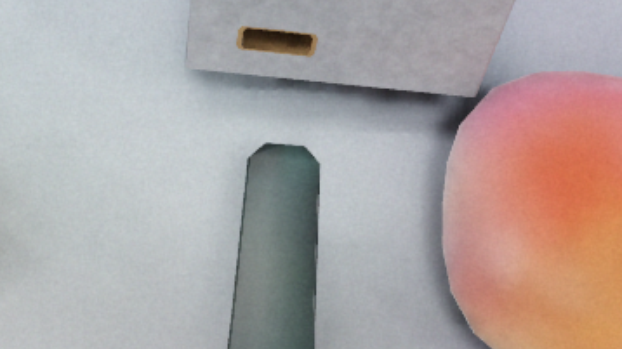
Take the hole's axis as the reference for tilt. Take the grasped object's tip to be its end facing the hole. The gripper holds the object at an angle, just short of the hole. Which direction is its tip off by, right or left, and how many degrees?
Right, 7 degrees
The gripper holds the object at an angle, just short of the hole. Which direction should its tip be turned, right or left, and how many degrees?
Left, 7 degrees
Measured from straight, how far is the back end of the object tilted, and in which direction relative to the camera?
12°, away from the camera
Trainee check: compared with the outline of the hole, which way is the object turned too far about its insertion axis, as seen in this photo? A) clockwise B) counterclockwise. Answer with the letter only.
B
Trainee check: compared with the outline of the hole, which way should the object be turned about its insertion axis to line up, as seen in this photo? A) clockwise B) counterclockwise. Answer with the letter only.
A
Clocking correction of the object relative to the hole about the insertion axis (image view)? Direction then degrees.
CW 5 deg
